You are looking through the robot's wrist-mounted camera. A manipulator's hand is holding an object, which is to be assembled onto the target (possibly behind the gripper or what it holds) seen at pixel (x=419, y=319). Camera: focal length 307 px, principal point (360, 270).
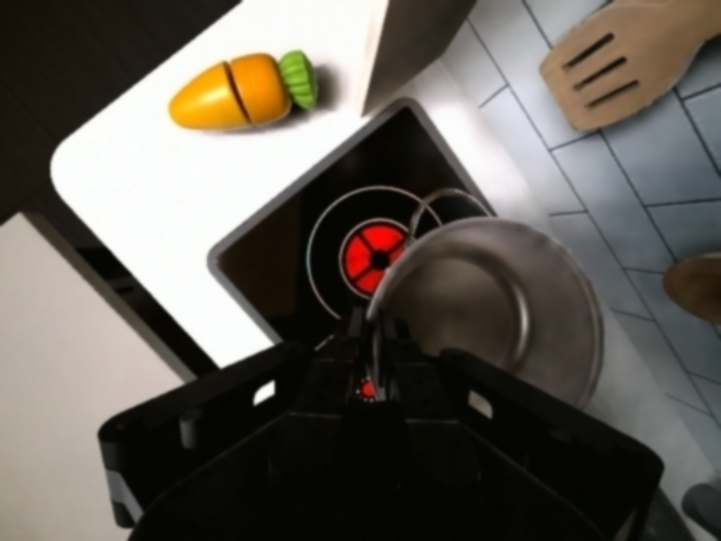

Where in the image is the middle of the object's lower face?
(447, 324)
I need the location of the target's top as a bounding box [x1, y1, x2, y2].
[211, 102, 594, 504]
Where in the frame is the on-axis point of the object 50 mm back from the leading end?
(486, 341)
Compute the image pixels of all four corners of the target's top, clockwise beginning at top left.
(211, 260), (407, 102), (594, 369), (429, 504)
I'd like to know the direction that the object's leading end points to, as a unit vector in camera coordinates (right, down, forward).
[-0.10, 0.01, 0.99]
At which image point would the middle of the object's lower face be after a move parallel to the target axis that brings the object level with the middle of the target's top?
(428, 310)
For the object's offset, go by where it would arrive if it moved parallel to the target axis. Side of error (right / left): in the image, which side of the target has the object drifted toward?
Right
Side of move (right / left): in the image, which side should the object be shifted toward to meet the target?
Left
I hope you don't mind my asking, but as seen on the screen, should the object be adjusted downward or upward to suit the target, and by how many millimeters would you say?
Downward, 7.1 mm
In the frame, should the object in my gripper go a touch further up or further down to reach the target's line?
down
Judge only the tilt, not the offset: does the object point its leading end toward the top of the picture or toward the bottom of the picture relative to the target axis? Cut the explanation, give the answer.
Down
